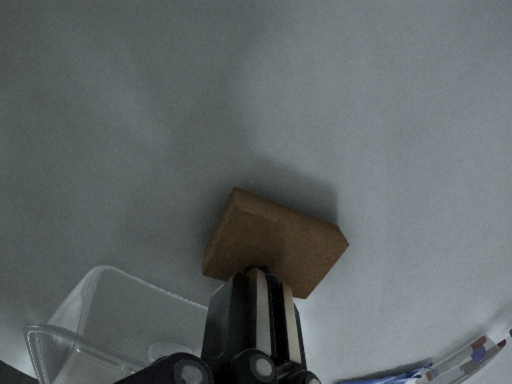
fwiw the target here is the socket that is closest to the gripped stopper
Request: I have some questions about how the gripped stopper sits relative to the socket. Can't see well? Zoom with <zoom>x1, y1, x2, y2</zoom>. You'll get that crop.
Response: <zoom>200, 220, 300, 320</zoom>
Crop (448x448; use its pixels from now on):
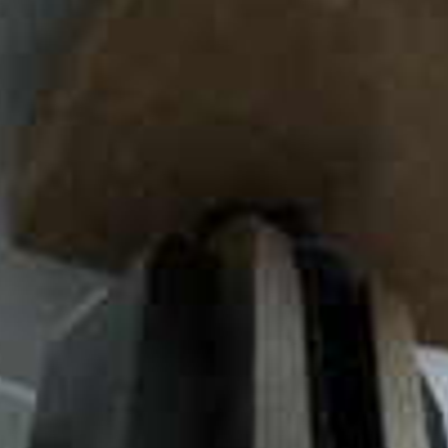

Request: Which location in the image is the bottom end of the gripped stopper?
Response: (279,221)

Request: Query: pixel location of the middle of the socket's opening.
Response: (235,239)

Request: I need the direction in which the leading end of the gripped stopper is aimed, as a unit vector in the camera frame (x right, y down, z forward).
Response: [-0.11, -0.43, 0.90]

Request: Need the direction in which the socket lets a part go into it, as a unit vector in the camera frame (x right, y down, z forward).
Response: [-0.10, -0.45, 0.89]

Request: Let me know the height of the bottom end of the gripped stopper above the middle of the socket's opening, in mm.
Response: 0.6 mm

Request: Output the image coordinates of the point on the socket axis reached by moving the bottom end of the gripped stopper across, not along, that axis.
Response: (235,243)

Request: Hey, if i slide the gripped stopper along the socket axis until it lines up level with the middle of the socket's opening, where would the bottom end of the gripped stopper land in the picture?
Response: (278,217)

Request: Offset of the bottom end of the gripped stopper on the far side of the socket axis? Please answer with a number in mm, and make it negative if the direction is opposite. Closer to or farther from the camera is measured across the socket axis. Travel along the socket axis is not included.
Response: -2.0

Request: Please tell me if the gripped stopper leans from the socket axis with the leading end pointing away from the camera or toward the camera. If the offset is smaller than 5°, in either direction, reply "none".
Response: none

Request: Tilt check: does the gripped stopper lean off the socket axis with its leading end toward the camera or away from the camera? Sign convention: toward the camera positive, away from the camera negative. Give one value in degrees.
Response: -1

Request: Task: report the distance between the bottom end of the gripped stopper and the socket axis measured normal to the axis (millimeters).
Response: 4.6 mm

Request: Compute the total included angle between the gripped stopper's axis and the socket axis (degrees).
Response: 1°
